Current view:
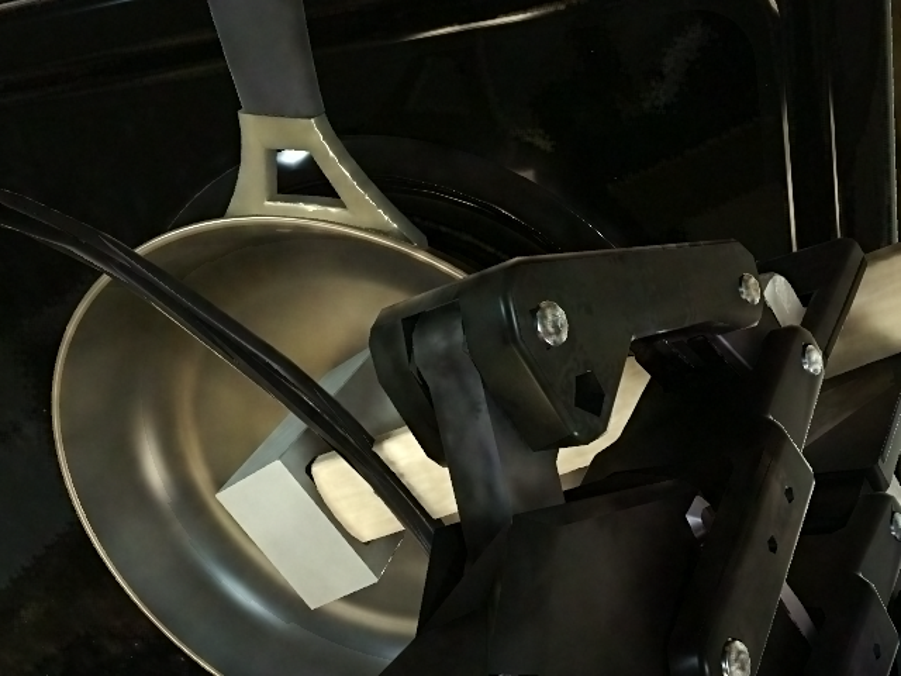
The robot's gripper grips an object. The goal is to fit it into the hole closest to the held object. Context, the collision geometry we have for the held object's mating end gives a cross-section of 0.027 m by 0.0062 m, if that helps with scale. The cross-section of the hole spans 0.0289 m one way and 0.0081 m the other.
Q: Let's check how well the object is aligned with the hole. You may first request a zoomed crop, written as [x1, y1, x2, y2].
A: [230, 420, 420, 610]
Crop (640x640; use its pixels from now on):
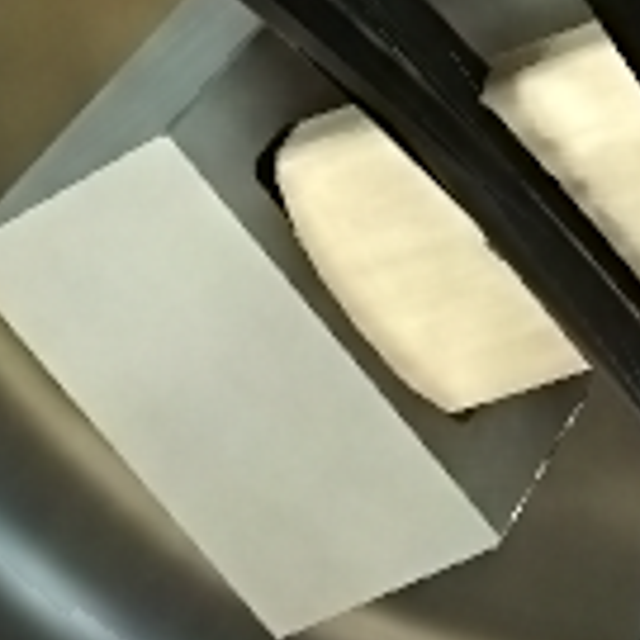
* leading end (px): (343,279)
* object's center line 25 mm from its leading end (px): (579,194)
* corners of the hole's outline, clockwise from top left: (290,116), (499,372), (461,432), (246,170)

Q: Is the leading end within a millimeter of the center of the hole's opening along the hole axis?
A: yes
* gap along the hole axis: 1 mm
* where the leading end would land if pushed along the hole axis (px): (338,281)

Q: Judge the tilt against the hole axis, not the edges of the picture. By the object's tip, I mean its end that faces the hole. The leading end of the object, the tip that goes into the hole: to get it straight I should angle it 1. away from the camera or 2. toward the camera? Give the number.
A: 1

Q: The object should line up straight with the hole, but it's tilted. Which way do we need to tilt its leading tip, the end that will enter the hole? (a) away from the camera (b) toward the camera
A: a

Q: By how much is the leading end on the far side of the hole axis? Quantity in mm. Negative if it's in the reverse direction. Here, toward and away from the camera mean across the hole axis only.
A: -5

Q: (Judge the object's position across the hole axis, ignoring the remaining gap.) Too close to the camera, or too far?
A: Too close.

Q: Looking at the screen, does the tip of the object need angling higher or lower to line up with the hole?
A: Lower

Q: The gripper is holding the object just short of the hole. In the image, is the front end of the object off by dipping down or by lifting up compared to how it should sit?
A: up

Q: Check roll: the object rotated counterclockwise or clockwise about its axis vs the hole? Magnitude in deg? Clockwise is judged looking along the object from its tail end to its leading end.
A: clockwise, 1°
